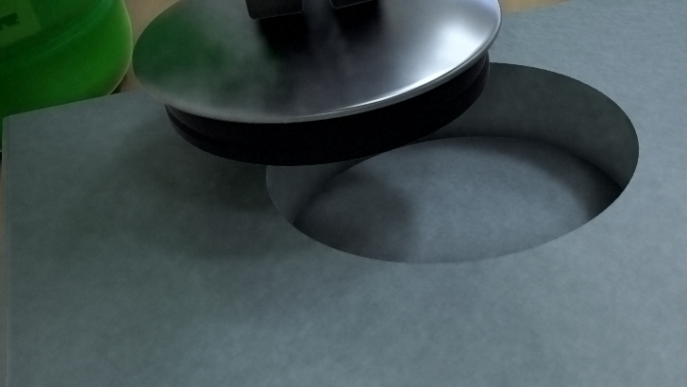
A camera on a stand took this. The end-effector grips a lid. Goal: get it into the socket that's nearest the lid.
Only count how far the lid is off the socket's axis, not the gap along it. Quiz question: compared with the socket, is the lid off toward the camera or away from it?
Away from it
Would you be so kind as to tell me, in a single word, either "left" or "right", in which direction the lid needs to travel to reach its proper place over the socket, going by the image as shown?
right
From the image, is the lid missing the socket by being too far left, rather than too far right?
Yes
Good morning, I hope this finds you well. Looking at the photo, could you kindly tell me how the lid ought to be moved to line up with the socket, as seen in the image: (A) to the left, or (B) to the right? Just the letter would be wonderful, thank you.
B
